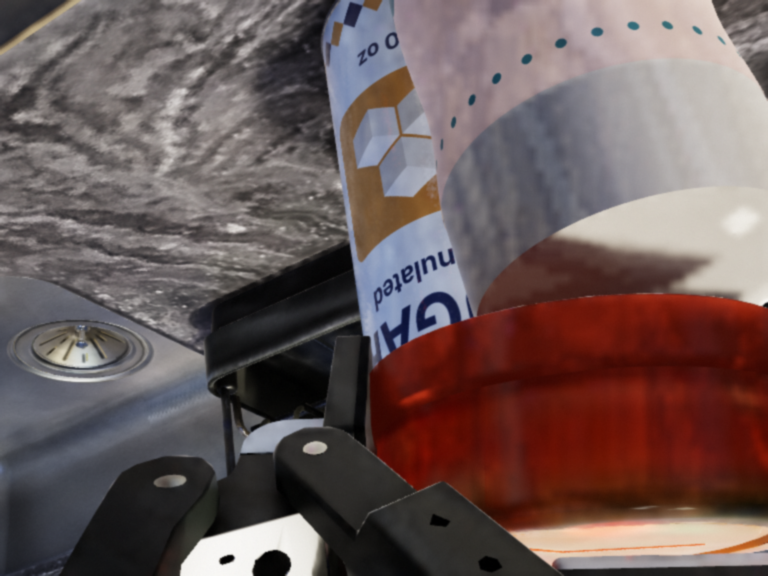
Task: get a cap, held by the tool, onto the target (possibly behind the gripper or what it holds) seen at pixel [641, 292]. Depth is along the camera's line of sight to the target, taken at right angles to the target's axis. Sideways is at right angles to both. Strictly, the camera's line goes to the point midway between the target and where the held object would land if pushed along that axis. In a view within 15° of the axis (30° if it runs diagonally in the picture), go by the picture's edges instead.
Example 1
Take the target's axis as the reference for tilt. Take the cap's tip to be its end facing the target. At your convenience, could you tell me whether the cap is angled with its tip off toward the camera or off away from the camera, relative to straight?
Toward
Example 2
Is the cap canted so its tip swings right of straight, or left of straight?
Right
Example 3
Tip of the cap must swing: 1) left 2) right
1
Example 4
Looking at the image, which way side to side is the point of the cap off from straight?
Right
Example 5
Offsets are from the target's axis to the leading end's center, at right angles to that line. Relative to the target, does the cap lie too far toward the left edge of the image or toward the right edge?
It lies too far toward the left edge.
